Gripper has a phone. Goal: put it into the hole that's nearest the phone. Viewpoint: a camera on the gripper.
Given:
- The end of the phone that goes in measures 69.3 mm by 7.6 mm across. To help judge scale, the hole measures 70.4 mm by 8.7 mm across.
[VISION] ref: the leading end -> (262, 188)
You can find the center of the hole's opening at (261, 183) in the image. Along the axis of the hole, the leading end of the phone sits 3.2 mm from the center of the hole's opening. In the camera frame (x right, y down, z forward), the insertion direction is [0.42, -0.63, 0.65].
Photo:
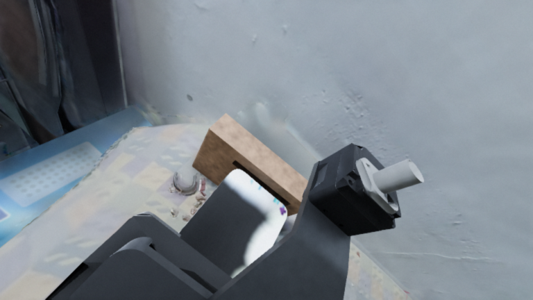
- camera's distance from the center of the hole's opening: 18.3 cm
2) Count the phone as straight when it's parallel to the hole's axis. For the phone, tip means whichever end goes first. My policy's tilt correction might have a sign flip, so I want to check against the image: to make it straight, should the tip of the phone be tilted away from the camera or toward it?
The tip should be tilted away from the camera.
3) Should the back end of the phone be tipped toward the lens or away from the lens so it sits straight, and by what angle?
Toward the lens, 6°
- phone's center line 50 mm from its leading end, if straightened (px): (235, 236)
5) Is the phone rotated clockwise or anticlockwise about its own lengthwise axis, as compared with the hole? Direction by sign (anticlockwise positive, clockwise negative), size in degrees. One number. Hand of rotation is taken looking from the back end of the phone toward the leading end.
0
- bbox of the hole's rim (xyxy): [232, 159, 291, 206]
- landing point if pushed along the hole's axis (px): (264, 186)
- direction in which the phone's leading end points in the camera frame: [0.50, -0.66, 0.55]
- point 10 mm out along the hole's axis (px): (257, 191)
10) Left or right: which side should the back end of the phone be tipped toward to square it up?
Right
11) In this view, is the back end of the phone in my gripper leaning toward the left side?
Yes
